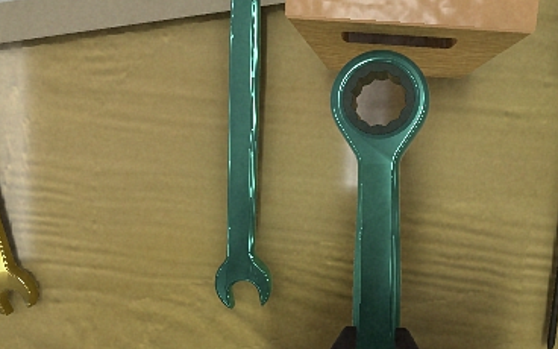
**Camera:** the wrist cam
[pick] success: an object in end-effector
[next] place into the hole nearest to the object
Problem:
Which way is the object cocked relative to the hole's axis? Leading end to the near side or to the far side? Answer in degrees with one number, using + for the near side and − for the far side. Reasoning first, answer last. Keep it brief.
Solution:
If it were straight, the object would be seen about 80° from end-on
It's seen about 71° from end-on
Its back end leans 80 - 71 = 9° to the near side, so its leading end points to the far side
Answer: -9
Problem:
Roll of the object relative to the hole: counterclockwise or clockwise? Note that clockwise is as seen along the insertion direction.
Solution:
Counterclockwise
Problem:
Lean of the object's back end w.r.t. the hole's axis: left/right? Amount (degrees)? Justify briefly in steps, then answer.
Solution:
Leading end at [380, 52]
50 mm back along its center line: [377, 246]
If it were straight, that would be at [366, 240]
The difference has a component of 11.7 px right
At about 3.77 px/mm, that's 11.7 / 3.77 = 3.1 mm
Its back end leans asin(3.1 / 50) = 4° that way, so its leading end points left
Answer: Right, 4 degrees
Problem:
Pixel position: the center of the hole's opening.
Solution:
[397, 40]
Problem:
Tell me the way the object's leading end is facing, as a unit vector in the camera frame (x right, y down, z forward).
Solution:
[0.02, -1.00, 0.02]
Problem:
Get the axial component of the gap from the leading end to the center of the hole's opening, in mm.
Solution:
4.1 mm
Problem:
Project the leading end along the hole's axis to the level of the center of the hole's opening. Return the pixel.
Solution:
[382, 36]
